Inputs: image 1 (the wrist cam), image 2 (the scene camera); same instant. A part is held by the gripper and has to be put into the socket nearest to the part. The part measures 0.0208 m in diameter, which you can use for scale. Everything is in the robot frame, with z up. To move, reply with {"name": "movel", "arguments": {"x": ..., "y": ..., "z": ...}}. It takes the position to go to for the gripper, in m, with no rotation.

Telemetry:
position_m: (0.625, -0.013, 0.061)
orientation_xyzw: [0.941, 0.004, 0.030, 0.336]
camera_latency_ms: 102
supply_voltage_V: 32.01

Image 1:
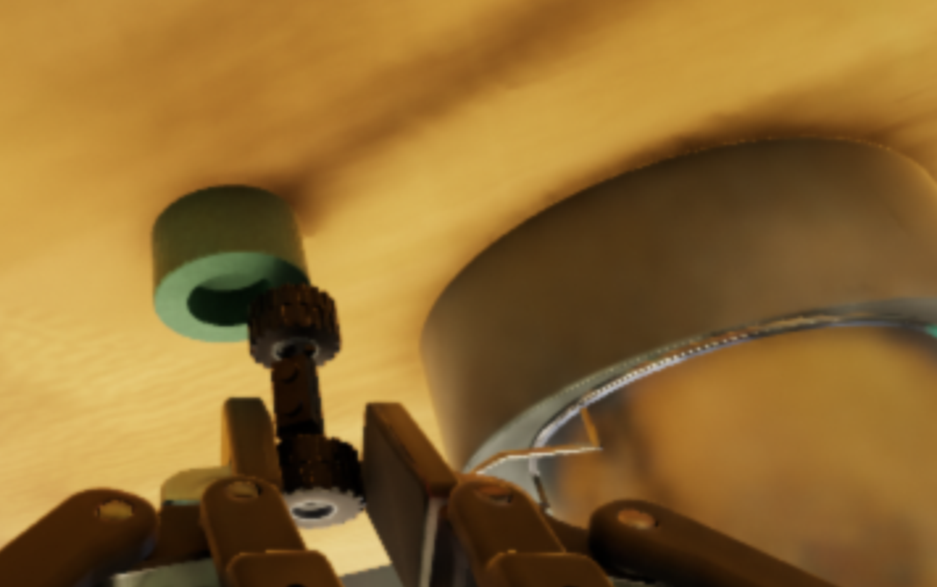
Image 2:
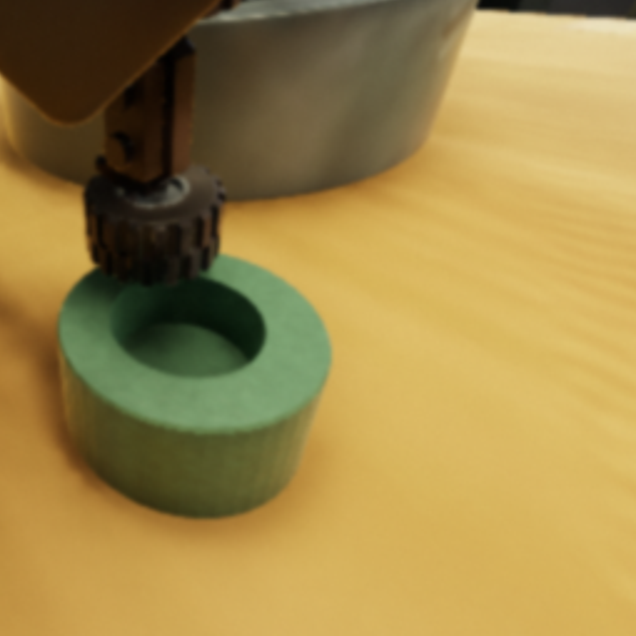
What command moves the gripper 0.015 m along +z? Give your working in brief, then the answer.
Now at (0.625, -0.013, 0.061)
Move by (0.000, 0.000, 0.015)
x: 0.625 + 0.000 = 0.625
y: -0.013 + 0.000 = -0.013
z: 0.061 + 0.015 = 0.076
Final answer: {"name": "movel", "arguments": {"x": 0.625, "y": -0.013, "z": 0.076}}
